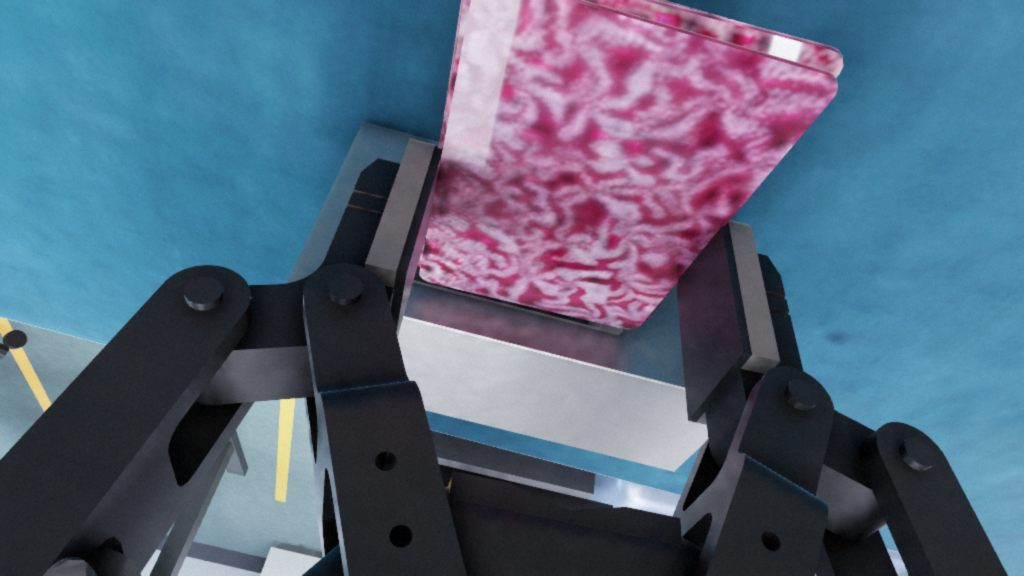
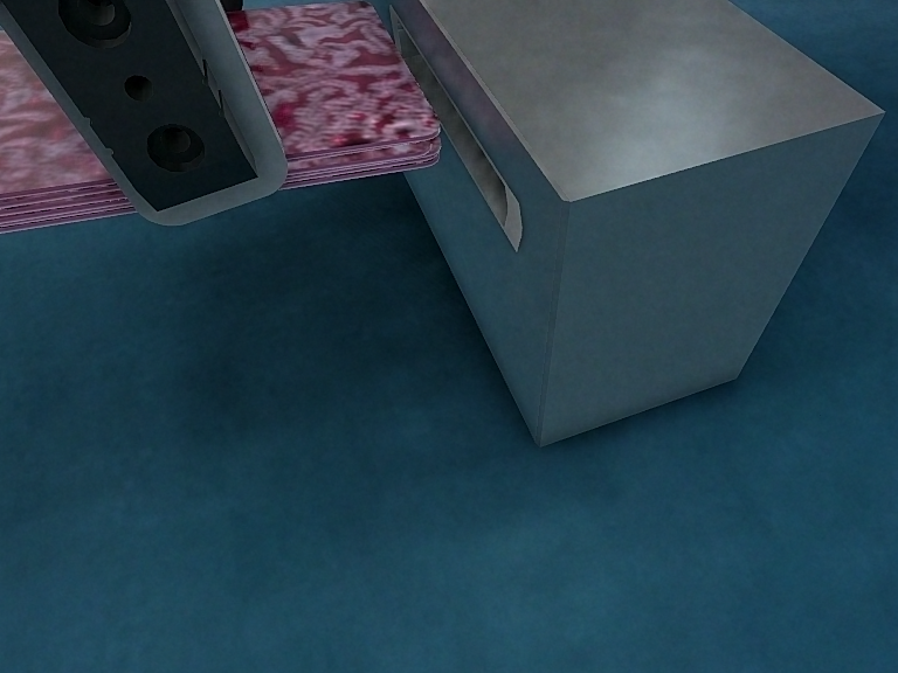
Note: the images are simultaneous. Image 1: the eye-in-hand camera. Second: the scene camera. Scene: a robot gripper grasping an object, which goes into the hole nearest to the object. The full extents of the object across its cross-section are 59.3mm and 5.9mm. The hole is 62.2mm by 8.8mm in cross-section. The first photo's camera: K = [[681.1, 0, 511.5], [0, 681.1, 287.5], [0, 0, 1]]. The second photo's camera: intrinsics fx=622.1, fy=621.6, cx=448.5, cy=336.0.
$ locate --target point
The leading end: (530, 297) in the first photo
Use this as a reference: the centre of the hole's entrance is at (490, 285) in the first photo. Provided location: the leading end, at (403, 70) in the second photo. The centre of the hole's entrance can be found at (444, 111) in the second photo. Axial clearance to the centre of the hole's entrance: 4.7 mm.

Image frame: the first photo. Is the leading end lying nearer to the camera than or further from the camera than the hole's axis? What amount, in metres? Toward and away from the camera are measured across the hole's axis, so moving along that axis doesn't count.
0.0029 m nearer

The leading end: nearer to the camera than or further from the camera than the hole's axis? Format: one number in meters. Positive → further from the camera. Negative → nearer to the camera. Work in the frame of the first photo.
-0.0029

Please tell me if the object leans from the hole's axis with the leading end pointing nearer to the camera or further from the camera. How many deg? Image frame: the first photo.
6 degrees further

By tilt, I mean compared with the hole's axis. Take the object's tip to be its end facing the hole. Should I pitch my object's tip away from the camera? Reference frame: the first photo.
No.

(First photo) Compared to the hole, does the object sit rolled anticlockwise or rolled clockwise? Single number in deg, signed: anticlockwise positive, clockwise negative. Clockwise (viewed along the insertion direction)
2

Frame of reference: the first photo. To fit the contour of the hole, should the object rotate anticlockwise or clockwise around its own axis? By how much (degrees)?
2 degrees clockwise

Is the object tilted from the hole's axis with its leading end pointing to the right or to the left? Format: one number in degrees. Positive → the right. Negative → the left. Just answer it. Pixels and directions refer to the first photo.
-2

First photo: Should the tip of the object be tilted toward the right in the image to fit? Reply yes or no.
yes
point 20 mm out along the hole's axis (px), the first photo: (504, 237)
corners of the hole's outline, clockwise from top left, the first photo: (379, 243), (603, 301), (600, 328), (369, 268)
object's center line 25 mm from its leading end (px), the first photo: (555, 244)
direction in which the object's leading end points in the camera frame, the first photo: [-0.20, 0.49, 0.85]
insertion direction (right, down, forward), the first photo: [-0.20, 0.58, 0.79]
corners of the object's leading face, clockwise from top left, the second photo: (369, 0), (447, 128), (446, 160), (371, 28)
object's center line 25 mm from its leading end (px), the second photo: (272, 86)
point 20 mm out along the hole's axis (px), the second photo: (342, 136)
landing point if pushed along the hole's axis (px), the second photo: (426, 65)
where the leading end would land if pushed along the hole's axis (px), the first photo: (526, 307)
